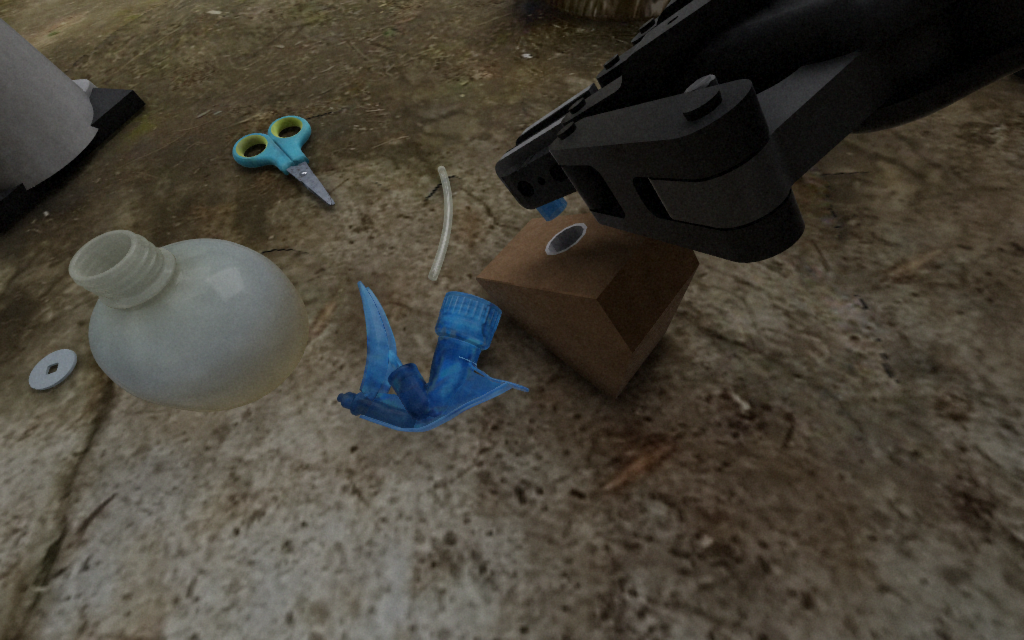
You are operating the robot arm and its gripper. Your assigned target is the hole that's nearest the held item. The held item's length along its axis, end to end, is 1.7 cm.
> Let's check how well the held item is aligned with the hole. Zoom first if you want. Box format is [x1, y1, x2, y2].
[520, 170, 620, 270]
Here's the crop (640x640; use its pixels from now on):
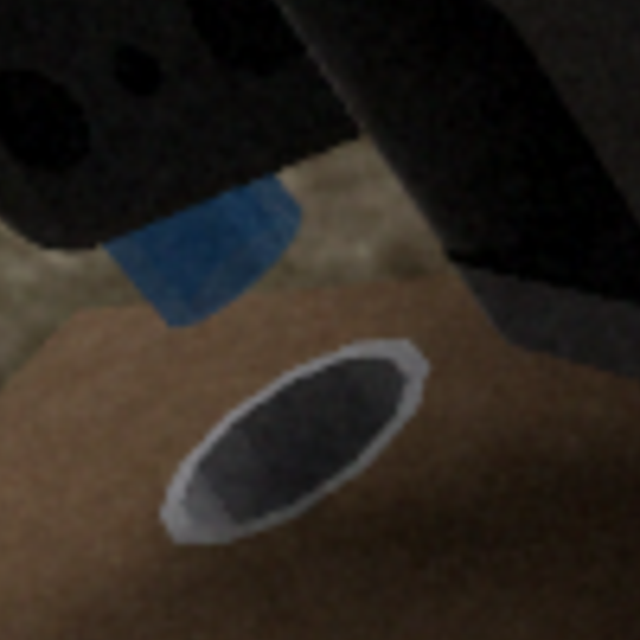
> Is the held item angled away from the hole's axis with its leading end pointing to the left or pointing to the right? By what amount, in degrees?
6.1° right
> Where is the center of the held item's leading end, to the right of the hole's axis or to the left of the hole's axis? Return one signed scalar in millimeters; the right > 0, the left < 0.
+3.0
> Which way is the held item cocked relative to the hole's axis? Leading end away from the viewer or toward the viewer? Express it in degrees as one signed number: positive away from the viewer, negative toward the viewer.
-4.8
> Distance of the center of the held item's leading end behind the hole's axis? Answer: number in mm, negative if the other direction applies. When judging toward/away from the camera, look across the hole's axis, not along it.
+0.4
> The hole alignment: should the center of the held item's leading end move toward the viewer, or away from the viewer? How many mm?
0.4 mm toward
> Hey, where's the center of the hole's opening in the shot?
(291, 440)
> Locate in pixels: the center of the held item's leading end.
(236, 270)
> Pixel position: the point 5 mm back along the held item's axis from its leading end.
(188, 211)
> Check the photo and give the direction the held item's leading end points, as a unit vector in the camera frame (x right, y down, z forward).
[0.66, 0.65, 0.38]
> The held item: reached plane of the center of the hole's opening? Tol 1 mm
No
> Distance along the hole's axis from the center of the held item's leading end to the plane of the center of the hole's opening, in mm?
12.0 mm
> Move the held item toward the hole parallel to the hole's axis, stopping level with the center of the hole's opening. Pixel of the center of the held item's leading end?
(328, 412)
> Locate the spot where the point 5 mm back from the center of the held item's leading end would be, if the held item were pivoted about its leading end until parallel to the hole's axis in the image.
(196, 207)
